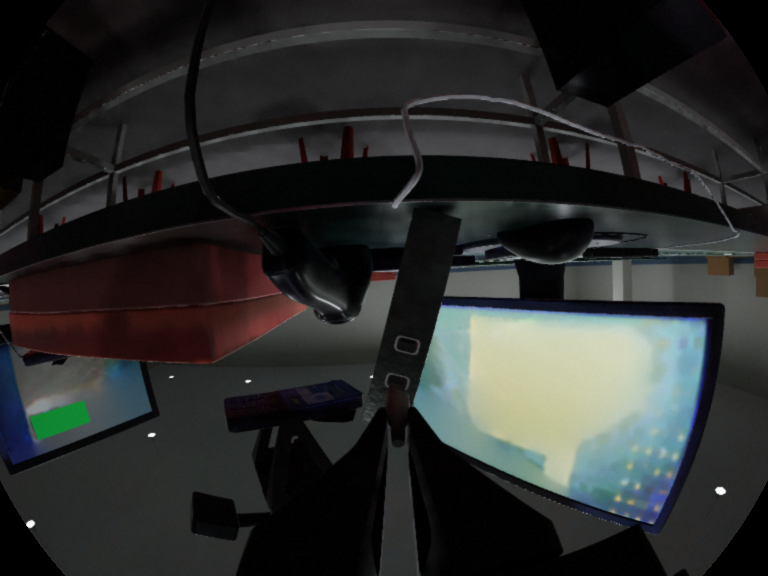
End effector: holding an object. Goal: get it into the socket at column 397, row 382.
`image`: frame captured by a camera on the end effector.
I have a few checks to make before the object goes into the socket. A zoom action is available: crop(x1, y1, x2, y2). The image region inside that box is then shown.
crop(360, 320, 480, 440)
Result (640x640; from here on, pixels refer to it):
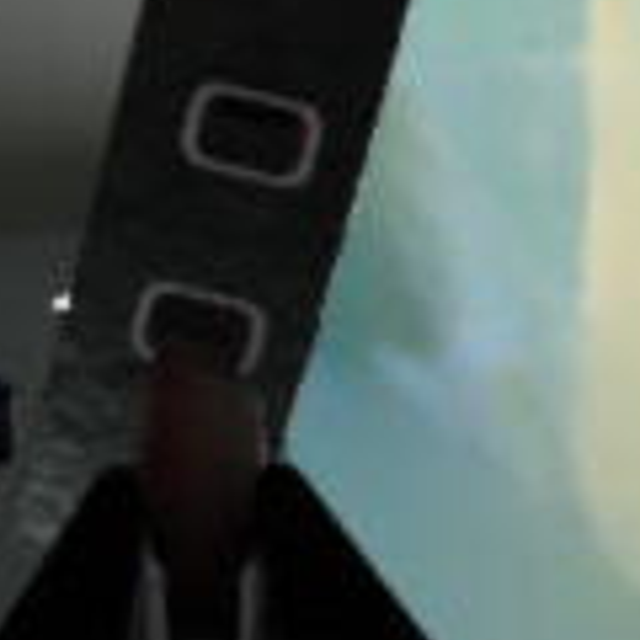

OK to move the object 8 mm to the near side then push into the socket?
Not yet. That move goes the wrong way. Swing the object's back end 8 degrees left and 15 degrees to the near side, pivoting on its leading end. Twist it 10 degrees counterclockwise, as seen from its back end. Move the object 8 mm to the far side. Then guide it straight in.

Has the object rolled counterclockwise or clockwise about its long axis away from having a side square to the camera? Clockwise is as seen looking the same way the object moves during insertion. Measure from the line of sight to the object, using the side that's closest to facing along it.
Clockwise

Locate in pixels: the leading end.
(197, 346)

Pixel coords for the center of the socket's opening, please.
(198, 330)

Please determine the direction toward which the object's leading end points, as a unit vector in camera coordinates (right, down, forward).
[0.02, -0.34, 0.94]

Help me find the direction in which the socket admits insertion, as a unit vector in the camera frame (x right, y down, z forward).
[0.12, -0.06, 0.99]

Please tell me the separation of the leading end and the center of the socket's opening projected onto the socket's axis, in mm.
22

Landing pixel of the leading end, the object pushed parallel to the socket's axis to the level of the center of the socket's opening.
(216, 255)

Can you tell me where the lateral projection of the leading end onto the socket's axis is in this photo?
(176, 432)
